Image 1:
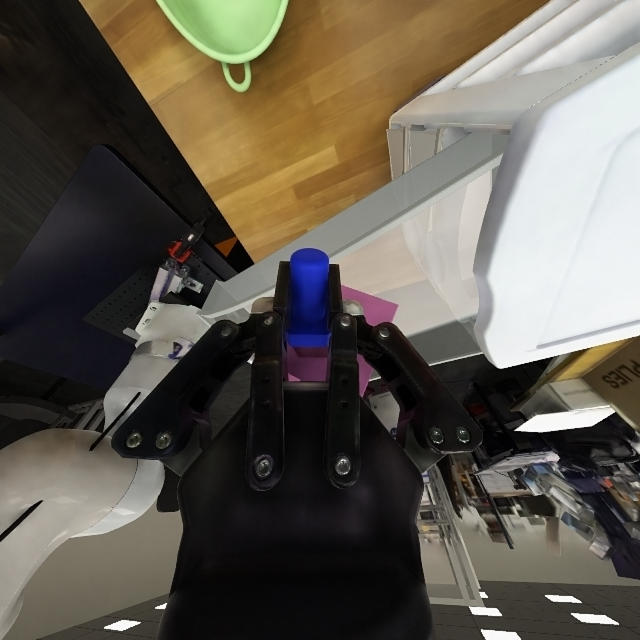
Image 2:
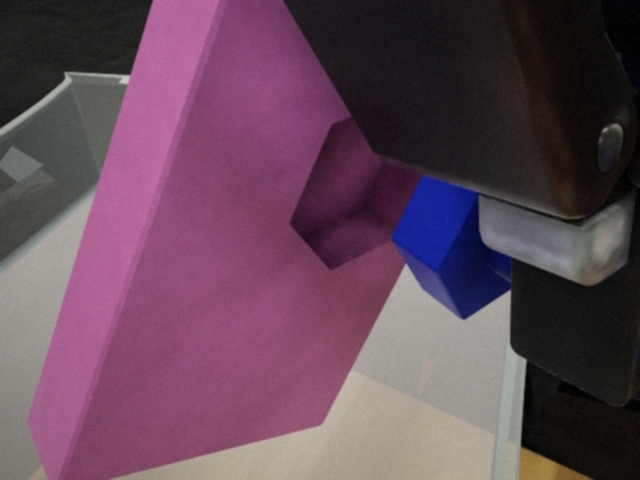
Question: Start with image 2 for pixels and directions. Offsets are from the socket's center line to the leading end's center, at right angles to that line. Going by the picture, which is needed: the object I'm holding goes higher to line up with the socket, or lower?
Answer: lower
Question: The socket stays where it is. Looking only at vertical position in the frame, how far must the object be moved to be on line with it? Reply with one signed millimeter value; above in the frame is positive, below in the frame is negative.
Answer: -11 mm
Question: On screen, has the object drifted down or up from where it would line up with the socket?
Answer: Up
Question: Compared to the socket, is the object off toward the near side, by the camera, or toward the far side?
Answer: Toward the near side, 3 mm.
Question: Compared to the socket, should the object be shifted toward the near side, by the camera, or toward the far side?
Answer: Toward the far side, 3 mm.
